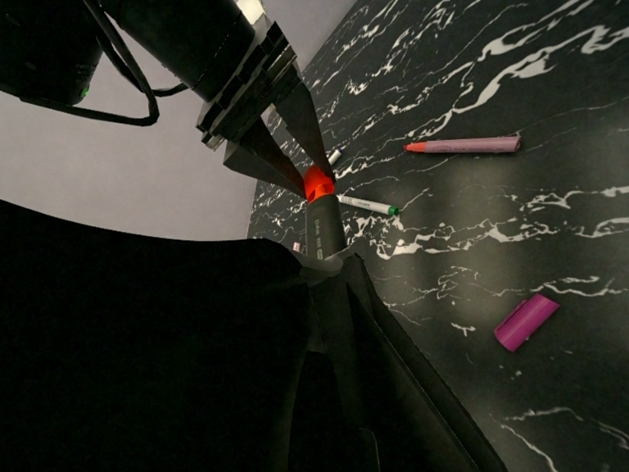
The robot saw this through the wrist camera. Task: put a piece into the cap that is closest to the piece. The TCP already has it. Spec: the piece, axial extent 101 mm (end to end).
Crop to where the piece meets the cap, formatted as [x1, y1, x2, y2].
[250, 120, 350, 220]
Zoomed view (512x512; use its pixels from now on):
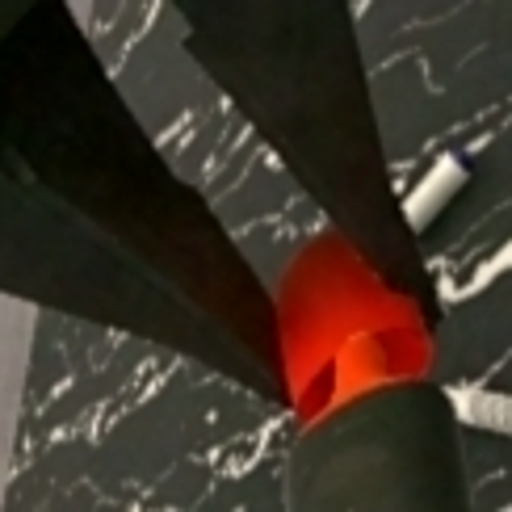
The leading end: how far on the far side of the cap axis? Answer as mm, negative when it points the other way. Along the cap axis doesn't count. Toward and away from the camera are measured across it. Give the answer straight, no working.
-11.5
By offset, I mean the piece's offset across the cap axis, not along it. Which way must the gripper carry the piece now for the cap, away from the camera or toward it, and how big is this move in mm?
Away from the camera, 11.5 mm.
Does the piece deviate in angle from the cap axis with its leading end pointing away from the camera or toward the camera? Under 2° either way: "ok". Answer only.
away
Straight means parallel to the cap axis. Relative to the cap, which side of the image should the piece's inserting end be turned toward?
Left
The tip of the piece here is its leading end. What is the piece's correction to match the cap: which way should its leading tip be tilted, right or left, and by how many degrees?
Left, 6 degrees
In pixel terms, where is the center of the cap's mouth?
[362, 382]
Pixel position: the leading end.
[358, 334]
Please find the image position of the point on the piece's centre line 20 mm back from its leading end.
[365, 412]
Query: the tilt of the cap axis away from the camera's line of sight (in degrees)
44
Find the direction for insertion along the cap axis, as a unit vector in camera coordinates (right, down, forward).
[-0.18, -0.81, 0.56]
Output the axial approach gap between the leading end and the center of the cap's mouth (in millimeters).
1.2
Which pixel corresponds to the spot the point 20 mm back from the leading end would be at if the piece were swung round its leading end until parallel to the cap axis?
[383, 421]
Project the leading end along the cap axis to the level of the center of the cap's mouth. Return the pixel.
[356, 330]
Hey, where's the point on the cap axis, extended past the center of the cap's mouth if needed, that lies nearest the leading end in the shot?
[364, 387]
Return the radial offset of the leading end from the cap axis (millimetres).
11.6
